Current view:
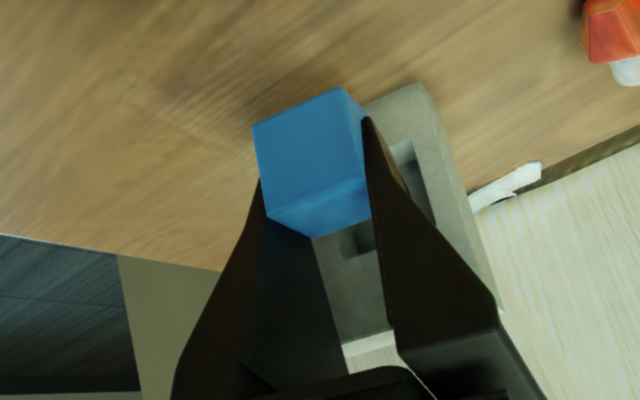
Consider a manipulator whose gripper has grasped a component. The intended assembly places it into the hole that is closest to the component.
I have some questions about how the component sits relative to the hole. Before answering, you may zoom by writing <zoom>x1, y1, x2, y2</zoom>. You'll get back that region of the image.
<zoom>200, 50, 480, 330</zoom>
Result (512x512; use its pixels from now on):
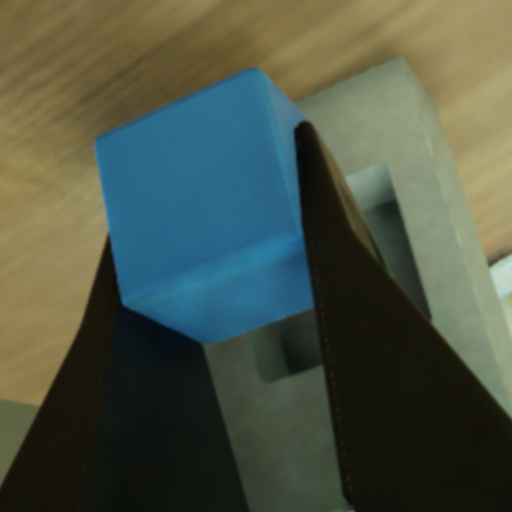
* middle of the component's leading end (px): (265, 240)
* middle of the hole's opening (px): (323, 272)
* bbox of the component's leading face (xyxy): [174, 132, 367, 349]
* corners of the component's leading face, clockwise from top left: (174, 194), (323, 132), (367, 290), (206, 349)
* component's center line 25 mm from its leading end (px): (200, 189)
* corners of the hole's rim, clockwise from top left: (226, 225), (385, 160), (434, 325), (261, 386)
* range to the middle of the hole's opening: 21.9 cm
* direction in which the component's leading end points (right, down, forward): [0.44, 0.28, 0.85]
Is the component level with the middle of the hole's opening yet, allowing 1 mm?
no
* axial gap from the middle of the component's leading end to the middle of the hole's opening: 29.2 mm
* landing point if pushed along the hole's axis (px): (326, 289)
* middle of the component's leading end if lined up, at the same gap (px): (262, 221)
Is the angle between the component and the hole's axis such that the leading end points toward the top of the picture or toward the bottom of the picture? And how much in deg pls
up, 1°
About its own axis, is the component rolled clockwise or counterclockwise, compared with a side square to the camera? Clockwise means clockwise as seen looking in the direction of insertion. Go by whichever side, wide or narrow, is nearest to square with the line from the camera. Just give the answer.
clockwise
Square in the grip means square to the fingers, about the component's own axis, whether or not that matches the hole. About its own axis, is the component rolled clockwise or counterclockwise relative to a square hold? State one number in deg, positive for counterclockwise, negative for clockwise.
+1
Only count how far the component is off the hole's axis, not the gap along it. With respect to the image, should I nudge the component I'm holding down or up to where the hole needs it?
up
